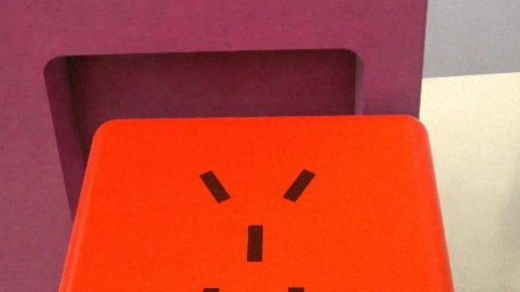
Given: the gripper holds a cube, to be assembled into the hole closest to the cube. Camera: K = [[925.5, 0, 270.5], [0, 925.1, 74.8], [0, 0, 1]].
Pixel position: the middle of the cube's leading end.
(265, 215)
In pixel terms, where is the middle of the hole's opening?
(212, 176)
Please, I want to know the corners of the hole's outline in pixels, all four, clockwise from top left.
(39, 55), (365, 47), (357, 278), (84, 284)
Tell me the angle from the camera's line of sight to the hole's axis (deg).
40
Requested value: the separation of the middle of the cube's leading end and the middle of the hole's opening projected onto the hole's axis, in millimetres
8.6
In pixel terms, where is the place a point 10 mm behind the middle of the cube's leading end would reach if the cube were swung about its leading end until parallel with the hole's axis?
(265, 250)
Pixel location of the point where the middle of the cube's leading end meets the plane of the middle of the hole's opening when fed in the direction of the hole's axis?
(265, 188)
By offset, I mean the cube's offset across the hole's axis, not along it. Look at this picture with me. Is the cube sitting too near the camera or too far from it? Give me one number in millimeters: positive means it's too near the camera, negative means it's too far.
-2.7 mm
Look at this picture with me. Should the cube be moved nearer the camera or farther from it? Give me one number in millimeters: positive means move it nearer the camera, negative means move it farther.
+2.7 mm
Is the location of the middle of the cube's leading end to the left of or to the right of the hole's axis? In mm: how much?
11.3 mm right
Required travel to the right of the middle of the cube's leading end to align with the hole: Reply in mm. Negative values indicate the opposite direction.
-11.3
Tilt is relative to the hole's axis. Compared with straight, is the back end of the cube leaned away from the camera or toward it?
Away from the camera
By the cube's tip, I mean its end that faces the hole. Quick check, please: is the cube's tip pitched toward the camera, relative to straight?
Yes
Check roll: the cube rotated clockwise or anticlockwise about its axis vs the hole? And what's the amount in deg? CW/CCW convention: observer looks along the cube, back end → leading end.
0°
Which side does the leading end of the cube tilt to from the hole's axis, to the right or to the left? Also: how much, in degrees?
1° right
